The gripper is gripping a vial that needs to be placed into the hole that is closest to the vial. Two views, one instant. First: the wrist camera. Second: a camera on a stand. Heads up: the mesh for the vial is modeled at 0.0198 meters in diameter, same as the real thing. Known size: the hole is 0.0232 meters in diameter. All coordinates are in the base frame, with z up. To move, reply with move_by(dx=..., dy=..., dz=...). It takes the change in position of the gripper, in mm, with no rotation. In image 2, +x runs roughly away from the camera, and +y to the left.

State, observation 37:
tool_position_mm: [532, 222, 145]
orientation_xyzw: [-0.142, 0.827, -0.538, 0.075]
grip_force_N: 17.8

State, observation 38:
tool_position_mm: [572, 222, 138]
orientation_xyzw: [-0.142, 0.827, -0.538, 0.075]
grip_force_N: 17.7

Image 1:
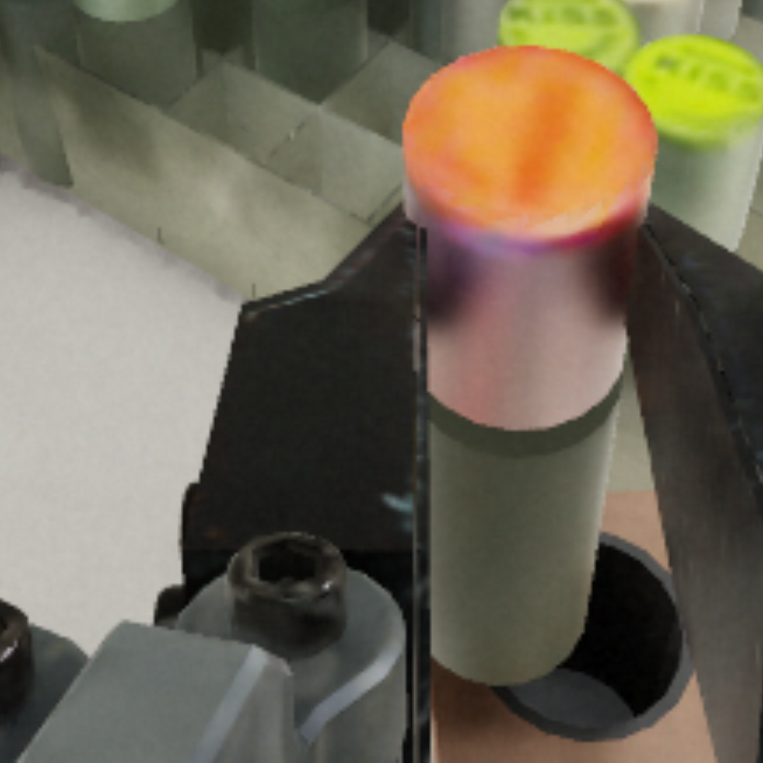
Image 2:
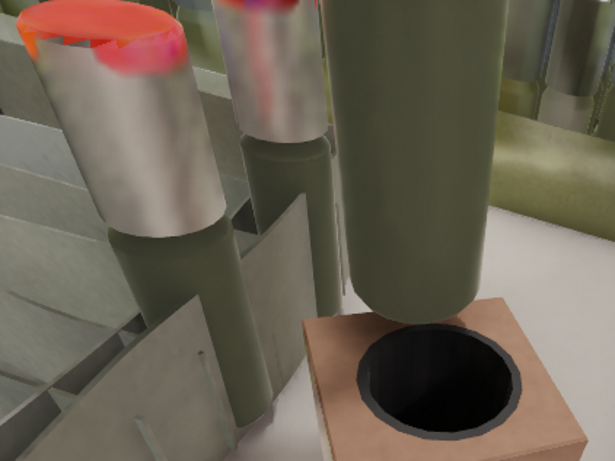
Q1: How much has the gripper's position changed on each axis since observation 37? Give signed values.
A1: [40, 0, -7]
